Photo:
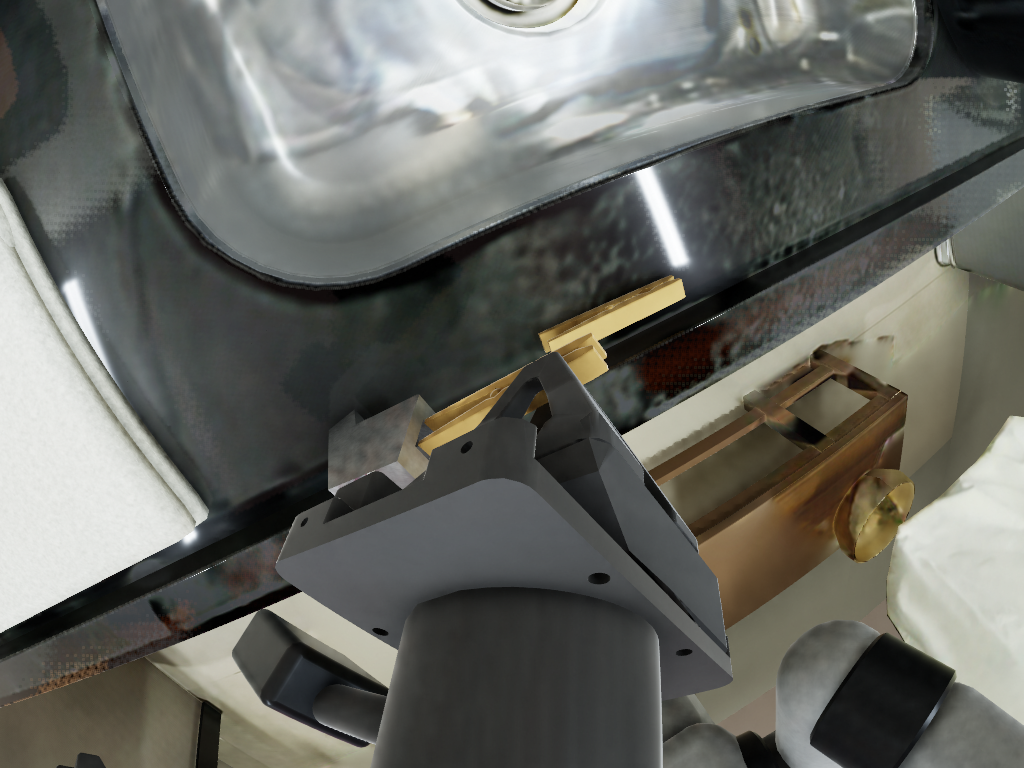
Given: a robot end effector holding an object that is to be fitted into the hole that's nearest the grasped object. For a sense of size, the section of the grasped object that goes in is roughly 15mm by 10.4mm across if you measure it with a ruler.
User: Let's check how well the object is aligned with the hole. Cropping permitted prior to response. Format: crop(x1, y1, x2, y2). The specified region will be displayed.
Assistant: crop(380, 380, 500, 500)
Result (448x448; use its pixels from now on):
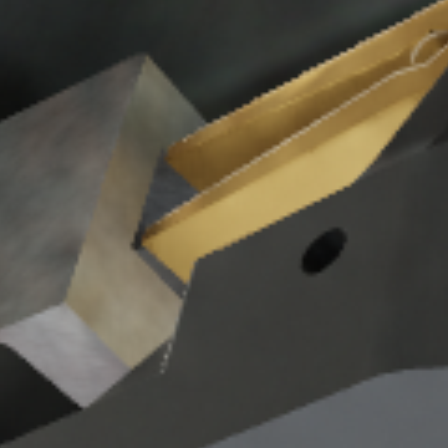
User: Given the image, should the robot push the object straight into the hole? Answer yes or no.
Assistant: No. Tilt the object's tail end 4° toward the bottom of the picture and 3° to the far side, pivoting on its leading end. Shift the object 0.6 mm to the far side. Then slide it straight in.
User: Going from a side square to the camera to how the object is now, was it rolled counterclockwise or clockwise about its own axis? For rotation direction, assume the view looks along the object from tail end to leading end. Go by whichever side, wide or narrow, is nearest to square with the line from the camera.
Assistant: counterclockwise
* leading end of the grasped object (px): [187, 223]
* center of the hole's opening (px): [178, 230]
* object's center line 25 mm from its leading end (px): [366, 130]
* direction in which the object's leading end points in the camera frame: [-0.80, 0.43, 0.42]
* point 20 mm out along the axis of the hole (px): [327, 166]
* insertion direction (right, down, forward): [-0.85, 0.38, 0.38]
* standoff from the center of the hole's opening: 1.8 mm
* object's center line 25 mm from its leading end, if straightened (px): [378, 141]
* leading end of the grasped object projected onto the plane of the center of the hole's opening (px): [174, 228]
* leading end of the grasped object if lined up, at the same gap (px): [191, 224]
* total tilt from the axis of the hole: 5°
